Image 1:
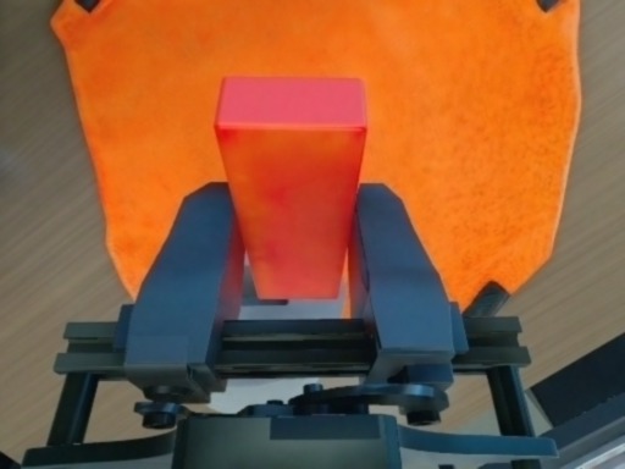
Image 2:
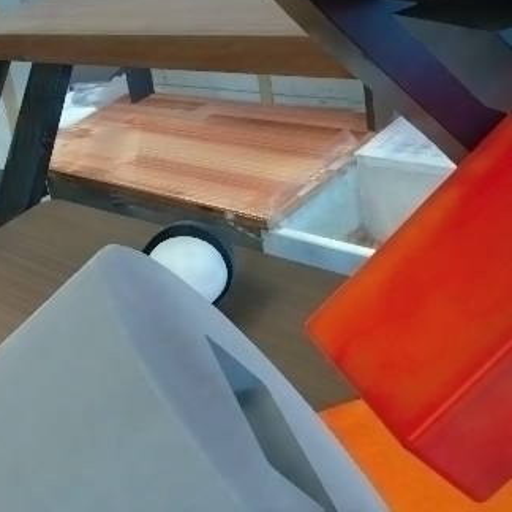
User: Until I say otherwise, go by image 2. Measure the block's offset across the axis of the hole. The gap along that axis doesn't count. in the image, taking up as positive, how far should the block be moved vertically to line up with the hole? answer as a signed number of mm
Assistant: +8.3 mm

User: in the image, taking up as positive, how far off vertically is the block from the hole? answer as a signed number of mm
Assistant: -8.3 mm

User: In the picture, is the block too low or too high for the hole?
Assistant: It's too low in the picture.

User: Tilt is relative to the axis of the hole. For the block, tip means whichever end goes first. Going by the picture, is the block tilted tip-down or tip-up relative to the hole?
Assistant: tip-down

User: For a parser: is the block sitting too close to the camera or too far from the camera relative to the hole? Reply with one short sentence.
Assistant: It is too close to the camera.

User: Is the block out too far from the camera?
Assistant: No

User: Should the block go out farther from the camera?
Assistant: Yes
